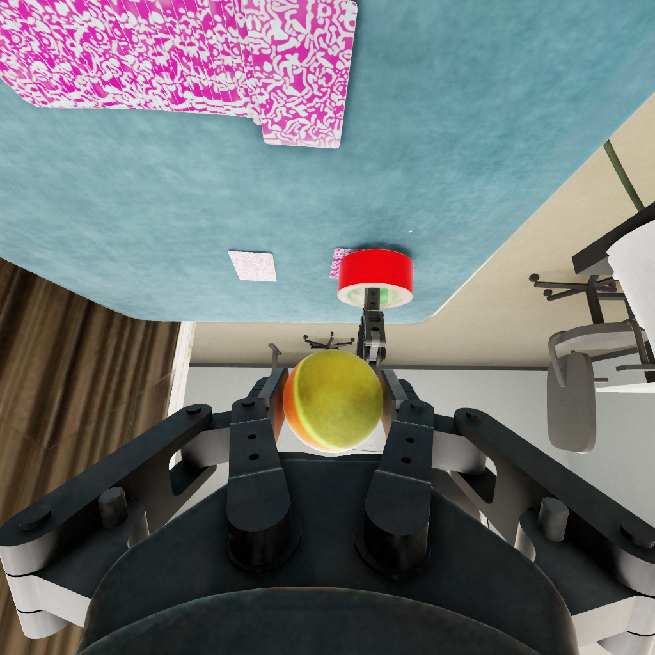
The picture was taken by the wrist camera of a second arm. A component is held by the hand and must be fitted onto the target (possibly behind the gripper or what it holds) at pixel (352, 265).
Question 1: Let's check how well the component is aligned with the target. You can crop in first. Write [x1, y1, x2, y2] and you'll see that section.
[310, 160, 490, 340]
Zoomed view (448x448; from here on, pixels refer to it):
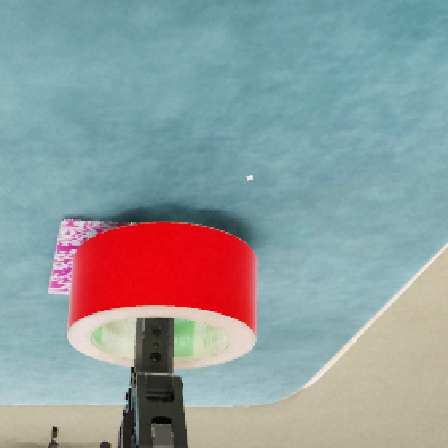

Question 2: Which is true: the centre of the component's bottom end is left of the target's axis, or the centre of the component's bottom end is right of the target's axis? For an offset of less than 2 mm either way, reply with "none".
right

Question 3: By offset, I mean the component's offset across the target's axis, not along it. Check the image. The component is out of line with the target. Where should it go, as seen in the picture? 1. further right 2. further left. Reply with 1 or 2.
2

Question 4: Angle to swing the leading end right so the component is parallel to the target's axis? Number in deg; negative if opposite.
-4

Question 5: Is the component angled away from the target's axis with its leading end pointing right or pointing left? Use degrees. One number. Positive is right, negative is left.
+4

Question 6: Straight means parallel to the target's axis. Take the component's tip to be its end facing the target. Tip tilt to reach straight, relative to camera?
3° away from the camera.

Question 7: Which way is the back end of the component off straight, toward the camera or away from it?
Away from the camera, by 3°.

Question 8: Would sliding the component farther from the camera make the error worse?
No

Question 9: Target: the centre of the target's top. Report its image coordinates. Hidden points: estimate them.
(104, 262)

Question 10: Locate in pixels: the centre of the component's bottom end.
(163, 265)

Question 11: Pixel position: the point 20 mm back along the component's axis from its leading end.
(161, 298)

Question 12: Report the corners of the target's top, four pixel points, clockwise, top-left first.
(62, 219), (172, 225), (139, 297), (49, 293)

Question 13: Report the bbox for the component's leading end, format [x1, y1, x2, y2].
[72, 221, 257, 299]

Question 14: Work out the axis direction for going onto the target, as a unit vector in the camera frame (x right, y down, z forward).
[0.02, -0.96, 0.28]

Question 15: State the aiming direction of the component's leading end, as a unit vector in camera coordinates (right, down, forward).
[0.08, -0.97, 0.23]

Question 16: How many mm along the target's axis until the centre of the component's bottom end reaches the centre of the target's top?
7.0 mm

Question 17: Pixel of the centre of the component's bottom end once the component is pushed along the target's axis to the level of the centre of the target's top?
(162, 253)

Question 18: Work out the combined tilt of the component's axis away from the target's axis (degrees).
5
